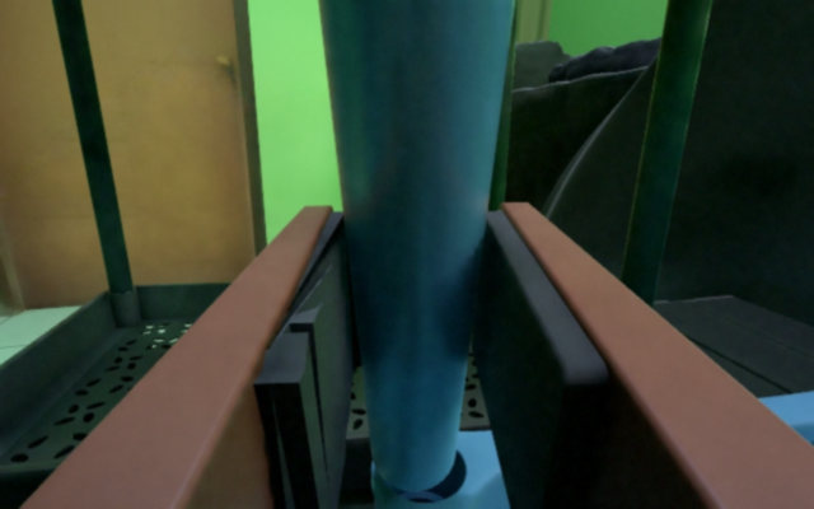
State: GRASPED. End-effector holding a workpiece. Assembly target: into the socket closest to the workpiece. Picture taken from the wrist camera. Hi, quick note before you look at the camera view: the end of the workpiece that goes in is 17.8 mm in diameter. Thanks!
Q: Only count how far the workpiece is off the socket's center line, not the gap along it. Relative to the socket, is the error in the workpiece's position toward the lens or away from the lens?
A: Toward the lens

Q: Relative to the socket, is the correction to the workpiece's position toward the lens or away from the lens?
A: Away from the lens

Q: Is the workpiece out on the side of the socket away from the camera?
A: No

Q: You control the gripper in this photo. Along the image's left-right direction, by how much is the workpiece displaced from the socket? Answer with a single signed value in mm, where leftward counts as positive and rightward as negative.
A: +2.1 mm

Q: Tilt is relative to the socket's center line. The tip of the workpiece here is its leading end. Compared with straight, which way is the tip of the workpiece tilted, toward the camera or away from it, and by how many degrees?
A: Away from the camera, 17°

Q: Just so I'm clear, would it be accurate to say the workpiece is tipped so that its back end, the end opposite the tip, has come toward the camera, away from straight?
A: Yes
